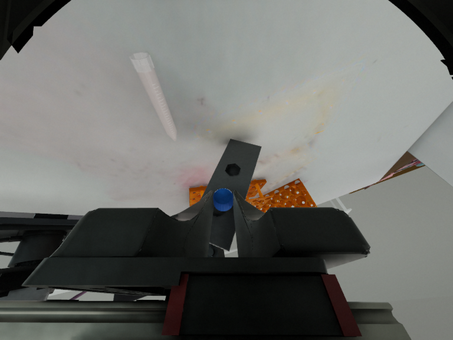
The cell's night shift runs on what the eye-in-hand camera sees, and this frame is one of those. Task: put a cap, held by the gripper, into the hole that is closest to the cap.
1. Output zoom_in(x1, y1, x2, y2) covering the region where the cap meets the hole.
zoom_in(180, 160, 280, 260)
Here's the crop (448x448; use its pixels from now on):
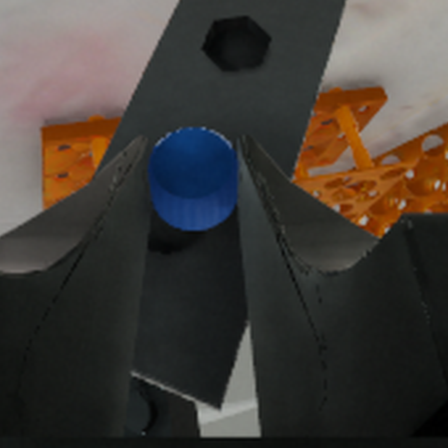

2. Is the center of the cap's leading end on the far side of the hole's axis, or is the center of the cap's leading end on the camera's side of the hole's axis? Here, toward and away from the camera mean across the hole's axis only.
Camera's side

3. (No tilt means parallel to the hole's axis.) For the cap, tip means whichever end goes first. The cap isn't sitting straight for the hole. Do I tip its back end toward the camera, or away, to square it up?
Toward

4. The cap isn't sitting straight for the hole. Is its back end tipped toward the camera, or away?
Away
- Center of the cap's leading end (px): [194, 189]
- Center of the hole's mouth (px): [168, 210]
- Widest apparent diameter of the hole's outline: 86 px
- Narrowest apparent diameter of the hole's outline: 82 px
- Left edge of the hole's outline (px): [126, 218]
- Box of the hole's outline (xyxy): [126, 169, 210, 253]
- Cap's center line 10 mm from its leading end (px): [193, 167]
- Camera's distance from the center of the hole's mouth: 17.8 cm
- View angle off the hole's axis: 19°
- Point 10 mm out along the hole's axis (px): [165, 198]
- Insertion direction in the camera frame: [0.02, 0.54, 0.84]
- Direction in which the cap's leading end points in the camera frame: [0.03, 0.67, 0.74]
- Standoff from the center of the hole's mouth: 24 mm
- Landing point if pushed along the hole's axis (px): [198, 219]
